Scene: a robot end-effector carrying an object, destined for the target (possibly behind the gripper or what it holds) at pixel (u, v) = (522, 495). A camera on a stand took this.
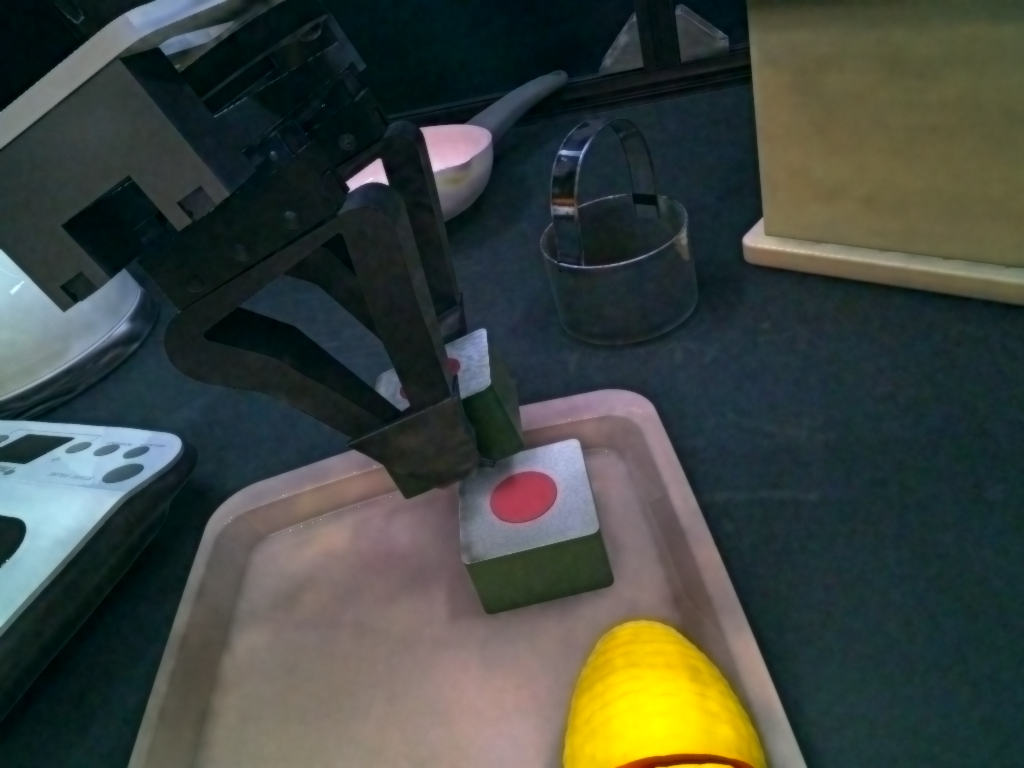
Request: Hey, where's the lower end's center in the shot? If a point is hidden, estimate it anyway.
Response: x=464, y=440

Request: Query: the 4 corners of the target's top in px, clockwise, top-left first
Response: x=456, y=465, x=578, y=434, x=600, y=530, x=459, y=564

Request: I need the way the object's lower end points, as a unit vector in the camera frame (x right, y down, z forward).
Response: [0.42, 0.79, 0.44]

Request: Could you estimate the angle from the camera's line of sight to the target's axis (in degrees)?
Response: 47

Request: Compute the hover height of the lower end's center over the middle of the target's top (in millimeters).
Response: 6

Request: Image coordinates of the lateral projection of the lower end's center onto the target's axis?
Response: x=517, y=479

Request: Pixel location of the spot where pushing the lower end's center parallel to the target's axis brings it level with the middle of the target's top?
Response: x=470, y=455

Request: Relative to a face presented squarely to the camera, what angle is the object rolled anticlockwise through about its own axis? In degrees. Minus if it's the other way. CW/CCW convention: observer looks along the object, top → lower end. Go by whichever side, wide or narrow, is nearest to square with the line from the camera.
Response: -15

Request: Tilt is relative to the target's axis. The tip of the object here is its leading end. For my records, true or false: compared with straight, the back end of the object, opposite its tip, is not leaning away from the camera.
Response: False

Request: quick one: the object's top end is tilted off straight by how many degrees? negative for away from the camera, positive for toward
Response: -9°

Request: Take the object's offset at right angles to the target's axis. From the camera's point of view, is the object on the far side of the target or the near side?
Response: The far side

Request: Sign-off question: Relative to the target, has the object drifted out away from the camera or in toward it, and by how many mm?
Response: Out away from the camera, 23 mm

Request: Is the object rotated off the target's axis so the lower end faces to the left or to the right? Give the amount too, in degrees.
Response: 8° right

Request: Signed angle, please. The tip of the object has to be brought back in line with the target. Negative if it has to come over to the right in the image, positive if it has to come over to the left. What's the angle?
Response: 8°

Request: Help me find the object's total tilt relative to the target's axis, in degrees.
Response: 12

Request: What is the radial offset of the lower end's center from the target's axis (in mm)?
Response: 25
